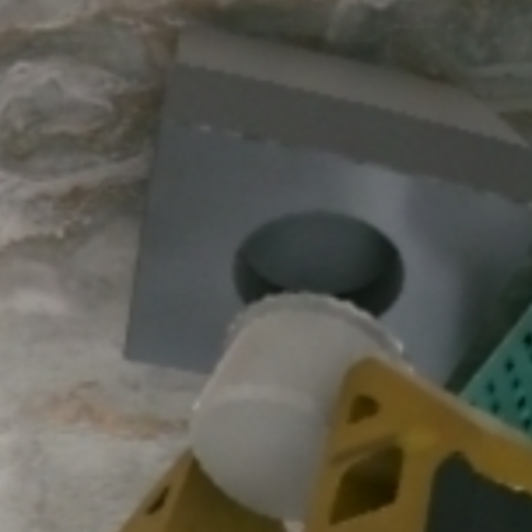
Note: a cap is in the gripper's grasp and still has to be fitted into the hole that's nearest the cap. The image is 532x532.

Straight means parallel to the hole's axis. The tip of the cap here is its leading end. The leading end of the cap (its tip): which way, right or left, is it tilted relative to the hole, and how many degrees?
Right, 16°

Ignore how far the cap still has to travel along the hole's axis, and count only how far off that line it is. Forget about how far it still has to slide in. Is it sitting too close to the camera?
Yes

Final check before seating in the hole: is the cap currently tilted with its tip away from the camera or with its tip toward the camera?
It is tilted with its tip 9° away from the camera.

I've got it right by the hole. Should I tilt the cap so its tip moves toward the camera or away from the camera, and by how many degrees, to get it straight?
Tip toward the camera, 9°

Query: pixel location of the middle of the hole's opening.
(318,277)

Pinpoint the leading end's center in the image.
(318,373)

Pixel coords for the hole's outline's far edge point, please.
(316,334)

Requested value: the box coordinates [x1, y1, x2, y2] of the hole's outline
[232, 211, 404, 334]

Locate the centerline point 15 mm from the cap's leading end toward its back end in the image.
(290,437)

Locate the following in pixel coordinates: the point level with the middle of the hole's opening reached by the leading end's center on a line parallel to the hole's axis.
(323,217)
